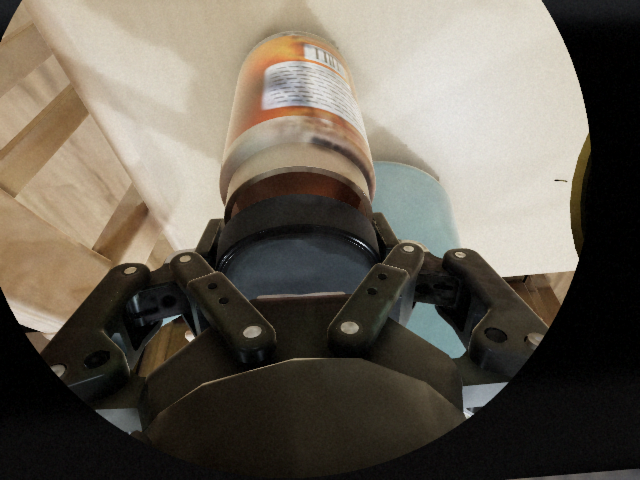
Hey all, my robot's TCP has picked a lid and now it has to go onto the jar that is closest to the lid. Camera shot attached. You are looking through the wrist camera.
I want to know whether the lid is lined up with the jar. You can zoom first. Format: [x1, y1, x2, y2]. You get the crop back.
[160, 80, 400, 320]
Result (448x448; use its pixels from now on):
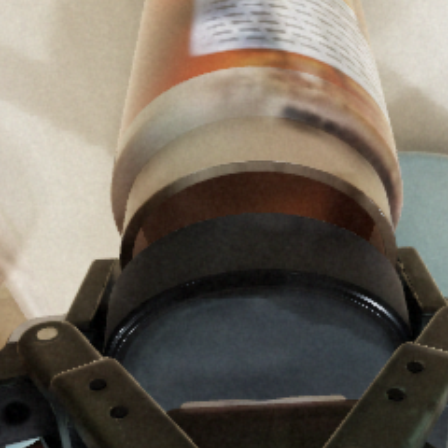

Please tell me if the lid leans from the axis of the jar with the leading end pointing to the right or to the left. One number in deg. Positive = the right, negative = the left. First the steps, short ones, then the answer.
Leading end at x=258, y=320
10 mm back along its center line: x=260, y=352
If it were straight, that would be at x=259, y=352
The difference has a component of 0.8 px to the right
At about 4.09 px/mm, that's 0.8 / 4.09 = 0.2 mm
Its back end leans asin(0.2 / 10) = 1° that way, so its leading end points to the left
Answer: -1

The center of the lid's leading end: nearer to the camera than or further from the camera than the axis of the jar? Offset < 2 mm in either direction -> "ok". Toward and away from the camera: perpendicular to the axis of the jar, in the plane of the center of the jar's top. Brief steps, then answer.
Leading end at x=258, y=320, jar at x=260, y=270
Gap along the axis ≈ 3.1 mm
Pushed straight on, it lands at x=258, y=310
Its miss has a component of 39.7 px further from the camera
Scale that way ≈ 2.64 px/mm
Offset = 39.7 / 2.64 = 15.0 mm
Answer: Further
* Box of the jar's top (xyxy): [118, 160, 398, 352]
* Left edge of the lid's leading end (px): x=110, y=326
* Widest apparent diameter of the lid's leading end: 294 px
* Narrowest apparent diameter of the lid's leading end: 186 px
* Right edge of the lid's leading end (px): x=402, y=314
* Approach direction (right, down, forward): [-0.05, -0.76, 0.65]
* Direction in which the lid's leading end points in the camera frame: [-0.07, -0.76, 0.64]
